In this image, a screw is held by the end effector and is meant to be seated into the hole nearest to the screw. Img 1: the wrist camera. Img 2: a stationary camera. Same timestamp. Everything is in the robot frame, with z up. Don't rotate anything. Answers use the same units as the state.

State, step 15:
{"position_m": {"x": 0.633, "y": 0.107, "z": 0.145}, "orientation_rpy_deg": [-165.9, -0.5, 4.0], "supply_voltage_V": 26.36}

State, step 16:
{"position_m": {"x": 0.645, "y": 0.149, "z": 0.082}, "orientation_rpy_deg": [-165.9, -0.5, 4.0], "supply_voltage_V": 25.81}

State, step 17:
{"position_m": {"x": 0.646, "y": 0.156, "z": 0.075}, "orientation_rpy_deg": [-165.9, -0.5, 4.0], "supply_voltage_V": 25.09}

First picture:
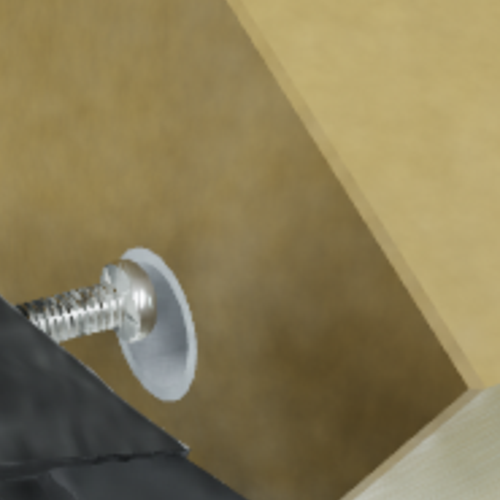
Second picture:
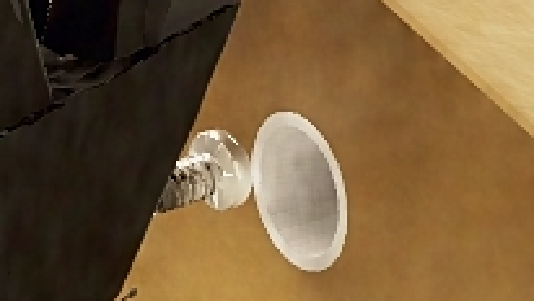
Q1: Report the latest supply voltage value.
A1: 25.09 V
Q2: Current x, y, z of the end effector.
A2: {"x": 0.646, "y": 0.156, "z": 0.075}
